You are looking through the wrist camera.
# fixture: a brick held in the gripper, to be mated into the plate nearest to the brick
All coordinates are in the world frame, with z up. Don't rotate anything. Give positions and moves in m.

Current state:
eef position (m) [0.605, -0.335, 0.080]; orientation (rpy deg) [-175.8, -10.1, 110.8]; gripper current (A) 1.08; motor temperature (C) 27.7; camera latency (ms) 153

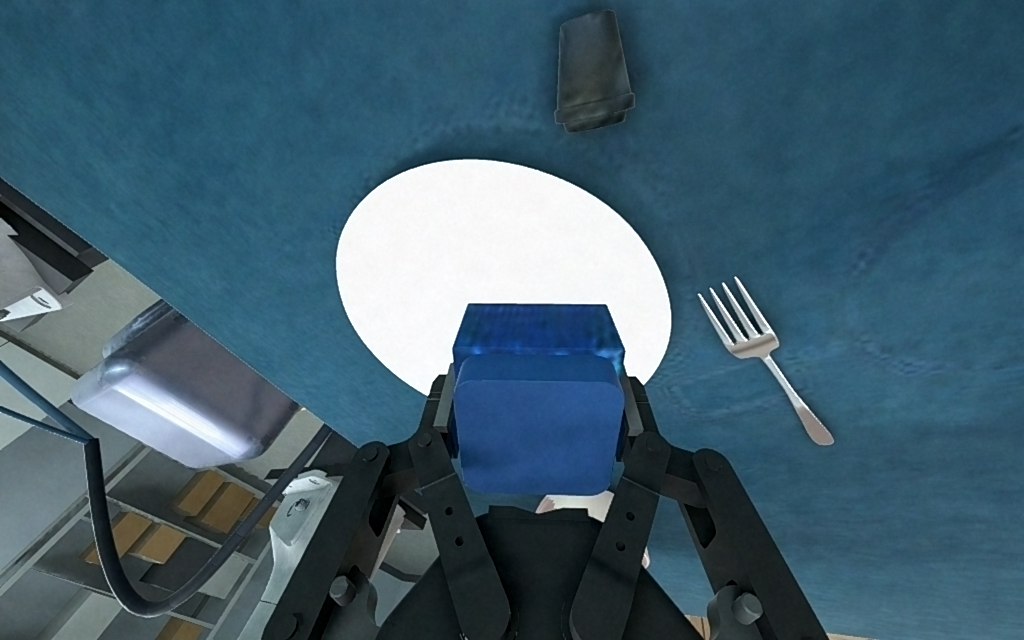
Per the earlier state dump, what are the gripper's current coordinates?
[0.605, -0.335, 0.080]

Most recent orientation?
[-175.8, -10.1, 110.8]

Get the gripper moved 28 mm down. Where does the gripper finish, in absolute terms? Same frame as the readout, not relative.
[0.605, -0.335, 0.052]
